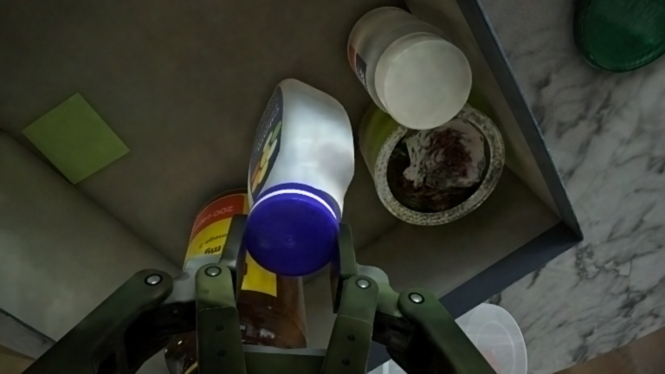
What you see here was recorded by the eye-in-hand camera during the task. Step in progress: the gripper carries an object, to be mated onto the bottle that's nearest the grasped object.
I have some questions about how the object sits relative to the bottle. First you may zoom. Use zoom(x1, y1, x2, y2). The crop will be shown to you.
zoom(210, 130, 370, 290)
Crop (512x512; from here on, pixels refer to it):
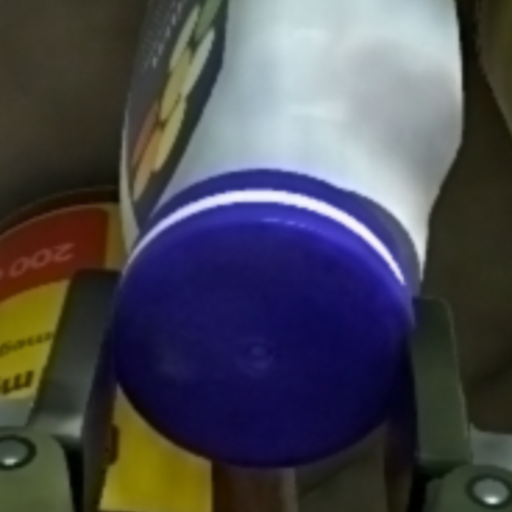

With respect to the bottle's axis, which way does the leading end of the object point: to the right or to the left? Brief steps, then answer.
Leading end at (268,294)
10 mm back along its center line: (263,333)
If it were straight, that would be at (272,334)
The difference has a component of 8.7 px to the left
At about 7.47 px/mm, that's 8.7 / 7.47 = 1.2 mm
Its back end leans asin(1.2 / 10) = 7° that way, so its leading end points to the right
=> right

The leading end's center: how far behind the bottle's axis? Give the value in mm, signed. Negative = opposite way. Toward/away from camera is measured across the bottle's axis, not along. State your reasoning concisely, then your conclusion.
Leading end at (268,294), bottle at (308,284)
Gap along the axis ≈ 4.3 mm
Pushed straight on, it lands at (266,277)
Its miss has a component of 12.3 px toward the viewer
Scale that way ≈ 5.85 px/mm
Offset = 12.3 / 5.85 = 2.1 mm
=> -2.1

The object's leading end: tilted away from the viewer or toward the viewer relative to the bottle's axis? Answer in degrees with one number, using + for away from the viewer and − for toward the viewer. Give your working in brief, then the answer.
Leading end at (268,294)
10 mm back along its center line: (263,333)
If it were straight, that would be at (272,334)
The difference has a component of 2.0 px toward the viewer
At about 6.12 px/mm, that's 2.0 / 6.12 = 0.3 mm
Its back end leans asin(0.3 / 10) = 2° that way, so its leading end points away from the viewer
=> 2

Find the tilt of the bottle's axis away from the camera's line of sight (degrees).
33

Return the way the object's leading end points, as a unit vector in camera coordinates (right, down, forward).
[-0.01, -0.46, 0.89]
